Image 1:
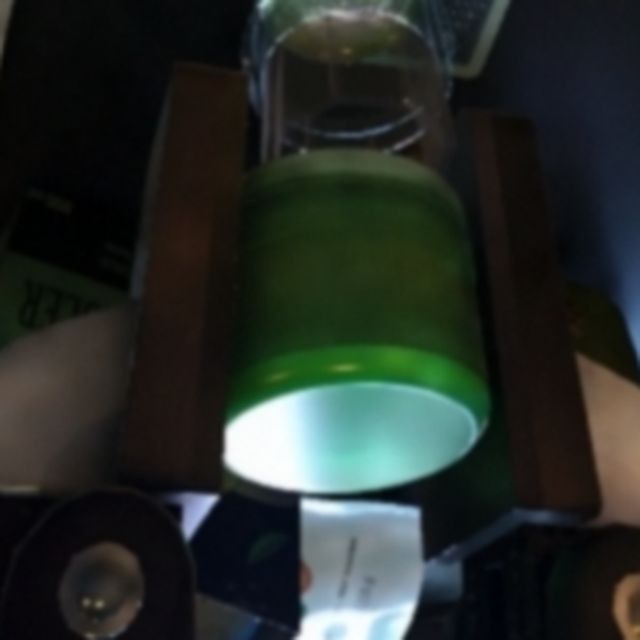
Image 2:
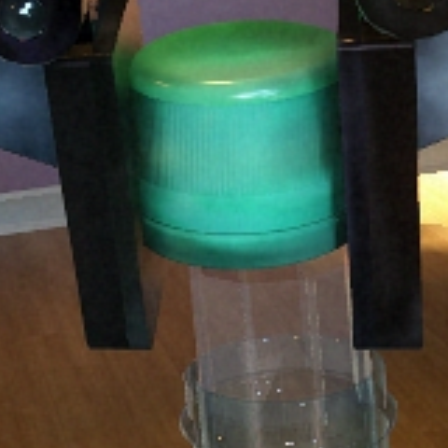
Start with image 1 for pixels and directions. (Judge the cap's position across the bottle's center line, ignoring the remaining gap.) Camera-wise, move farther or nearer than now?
Nearer

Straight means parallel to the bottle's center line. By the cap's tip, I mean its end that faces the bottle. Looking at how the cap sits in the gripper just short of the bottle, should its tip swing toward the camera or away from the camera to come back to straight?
Its tip should swing 9° away from the camera.

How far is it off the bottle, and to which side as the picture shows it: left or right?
2.9 mm to the left

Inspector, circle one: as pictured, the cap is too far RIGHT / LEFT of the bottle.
Left
